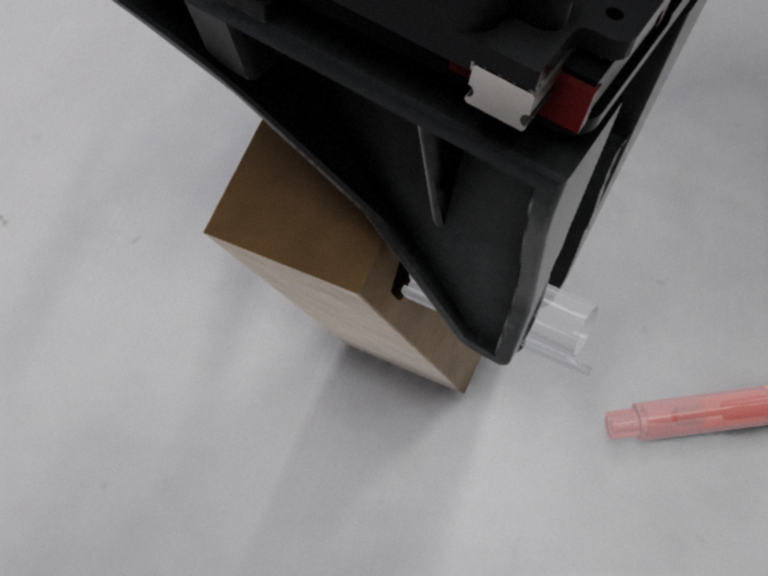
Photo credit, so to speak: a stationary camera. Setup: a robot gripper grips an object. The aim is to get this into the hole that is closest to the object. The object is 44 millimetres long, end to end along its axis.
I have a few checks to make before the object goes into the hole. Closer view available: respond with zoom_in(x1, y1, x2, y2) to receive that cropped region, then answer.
zoom_in(280, 80, 650, 450)
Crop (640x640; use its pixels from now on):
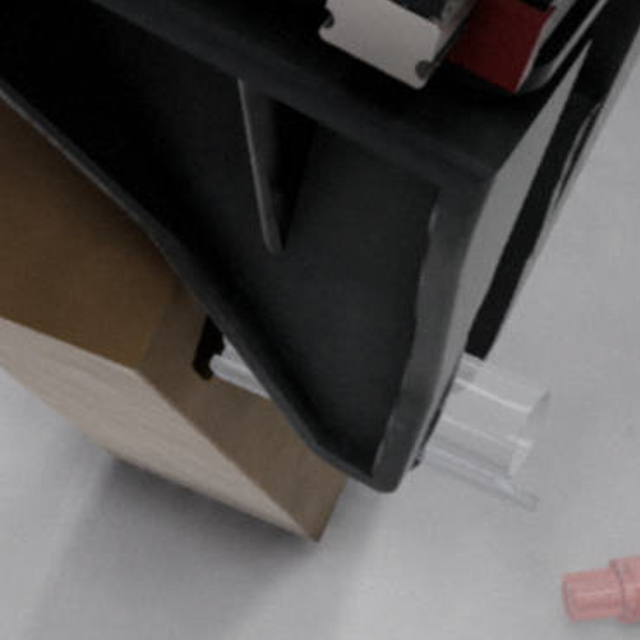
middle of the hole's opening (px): (230,311)
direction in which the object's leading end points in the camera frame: [-0.85, -0.40, 0.36]
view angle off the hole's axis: 67°
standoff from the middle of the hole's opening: 1 mm
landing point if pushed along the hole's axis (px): (234,316)

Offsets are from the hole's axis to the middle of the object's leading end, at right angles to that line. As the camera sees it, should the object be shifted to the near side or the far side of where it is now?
the near side

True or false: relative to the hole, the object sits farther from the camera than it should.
True

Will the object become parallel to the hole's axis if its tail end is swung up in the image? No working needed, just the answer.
yes

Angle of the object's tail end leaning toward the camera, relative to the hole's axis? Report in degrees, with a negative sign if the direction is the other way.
-3
